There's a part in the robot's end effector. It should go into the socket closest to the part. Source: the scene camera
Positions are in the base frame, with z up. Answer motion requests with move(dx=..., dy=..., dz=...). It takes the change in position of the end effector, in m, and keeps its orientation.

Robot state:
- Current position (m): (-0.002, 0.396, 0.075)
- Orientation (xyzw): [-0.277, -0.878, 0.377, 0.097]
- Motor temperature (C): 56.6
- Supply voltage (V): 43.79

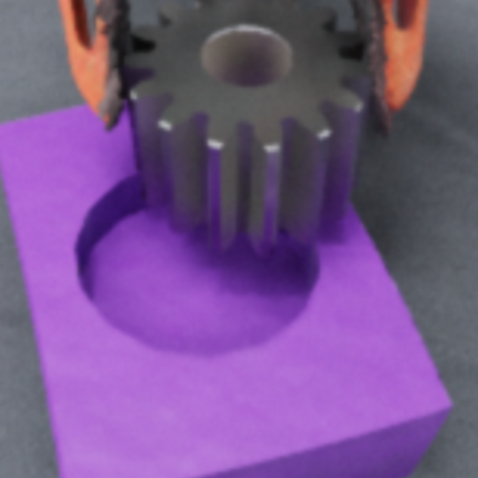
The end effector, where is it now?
(-0.002, 0.396, 0.075)
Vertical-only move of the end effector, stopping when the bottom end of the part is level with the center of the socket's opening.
move(dx=0.000, dy=0.000, dz=-0.008)
